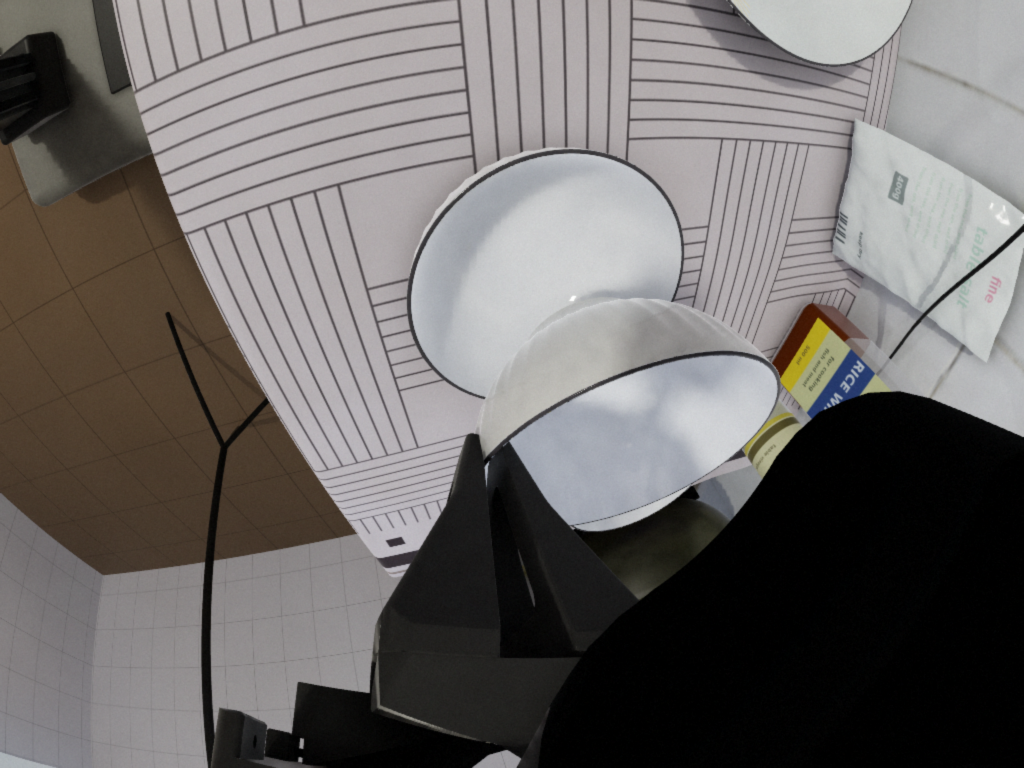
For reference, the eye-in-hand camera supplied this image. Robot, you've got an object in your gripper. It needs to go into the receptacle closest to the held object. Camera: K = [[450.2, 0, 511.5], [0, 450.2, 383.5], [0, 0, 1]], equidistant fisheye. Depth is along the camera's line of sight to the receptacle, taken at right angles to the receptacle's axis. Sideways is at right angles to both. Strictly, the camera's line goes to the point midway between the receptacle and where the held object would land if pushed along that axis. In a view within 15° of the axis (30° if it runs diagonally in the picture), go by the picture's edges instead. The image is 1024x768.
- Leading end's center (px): (586,346)
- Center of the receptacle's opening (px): (558,295)
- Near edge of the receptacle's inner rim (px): (480,183)
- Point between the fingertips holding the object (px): (483,447)
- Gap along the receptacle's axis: 8 mm
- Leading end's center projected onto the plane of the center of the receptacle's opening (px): (579,335)
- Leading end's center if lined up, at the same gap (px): (565,306)
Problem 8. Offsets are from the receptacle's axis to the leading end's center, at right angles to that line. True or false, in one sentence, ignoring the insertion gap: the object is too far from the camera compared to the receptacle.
True, it is too far from the camera.
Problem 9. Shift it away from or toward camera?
Toward
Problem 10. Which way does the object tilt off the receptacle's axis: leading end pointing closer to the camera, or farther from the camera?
Closer
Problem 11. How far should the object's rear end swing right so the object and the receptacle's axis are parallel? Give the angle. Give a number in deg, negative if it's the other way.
7
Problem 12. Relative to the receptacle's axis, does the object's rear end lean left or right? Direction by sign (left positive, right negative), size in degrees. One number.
7
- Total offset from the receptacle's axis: 24 mm
